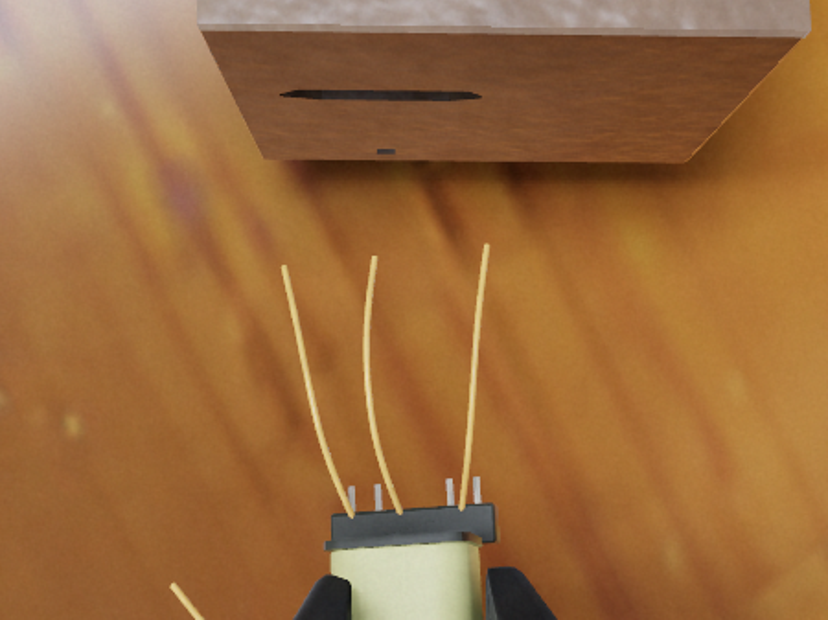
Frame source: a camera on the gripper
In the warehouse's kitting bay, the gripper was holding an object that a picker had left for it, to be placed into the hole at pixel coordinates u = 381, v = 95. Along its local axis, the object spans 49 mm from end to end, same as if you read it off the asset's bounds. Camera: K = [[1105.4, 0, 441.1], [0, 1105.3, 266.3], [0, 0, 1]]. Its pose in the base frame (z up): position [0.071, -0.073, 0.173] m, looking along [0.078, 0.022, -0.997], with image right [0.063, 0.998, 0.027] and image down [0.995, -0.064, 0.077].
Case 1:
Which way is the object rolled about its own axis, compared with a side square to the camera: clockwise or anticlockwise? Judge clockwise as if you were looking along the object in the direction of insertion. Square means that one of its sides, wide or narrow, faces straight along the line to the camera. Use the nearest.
Anticlockwise
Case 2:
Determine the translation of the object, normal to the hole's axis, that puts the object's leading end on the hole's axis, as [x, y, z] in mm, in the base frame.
[2.3, -0.9, -9.6]
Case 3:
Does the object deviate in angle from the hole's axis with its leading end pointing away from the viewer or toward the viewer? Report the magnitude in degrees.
8° away
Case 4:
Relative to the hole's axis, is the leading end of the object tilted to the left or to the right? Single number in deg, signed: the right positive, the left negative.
-3
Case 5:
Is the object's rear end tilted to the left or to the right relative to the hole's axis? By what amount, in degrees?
3° right
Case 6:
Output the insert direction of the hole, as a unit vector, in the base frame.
[-0.97, 0.07, -0.24]
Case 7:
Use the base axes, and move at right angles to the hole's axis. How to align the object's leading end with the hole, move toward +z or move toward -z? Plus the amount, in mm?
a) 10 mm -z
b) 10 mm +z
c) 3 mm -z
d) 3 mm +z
a
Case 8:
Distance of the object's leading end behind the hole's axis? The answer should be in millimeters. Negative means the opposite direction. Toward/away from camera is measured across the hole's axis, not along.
-10
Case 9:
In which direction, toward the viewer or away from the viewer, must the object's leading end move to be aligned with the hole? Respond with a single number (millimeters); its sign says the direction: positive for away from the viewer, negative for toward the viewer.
10
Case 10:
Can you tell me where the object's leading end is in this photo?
(384, 254)
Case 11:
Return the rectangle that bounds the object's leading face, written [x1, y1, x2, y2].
[284, 242, 485, 266]
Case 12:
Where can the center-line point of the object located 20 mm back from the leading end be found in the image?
(391, 443)
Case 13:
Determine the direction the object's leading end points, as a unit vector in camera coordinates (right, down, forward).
[-0.06, -0.95, 0.30]
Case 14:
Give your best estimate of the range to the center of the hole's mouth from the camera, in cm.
13.2 cm
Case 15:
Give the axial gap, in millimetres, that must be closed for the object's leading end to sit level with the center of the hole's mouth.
21 mm
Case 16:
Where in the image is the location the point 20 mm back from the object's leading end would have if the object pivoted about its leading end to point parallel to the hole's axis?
(382, 446)
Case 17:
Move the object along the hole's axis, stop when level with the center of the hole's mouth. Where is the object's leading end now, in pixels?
(385, 66)
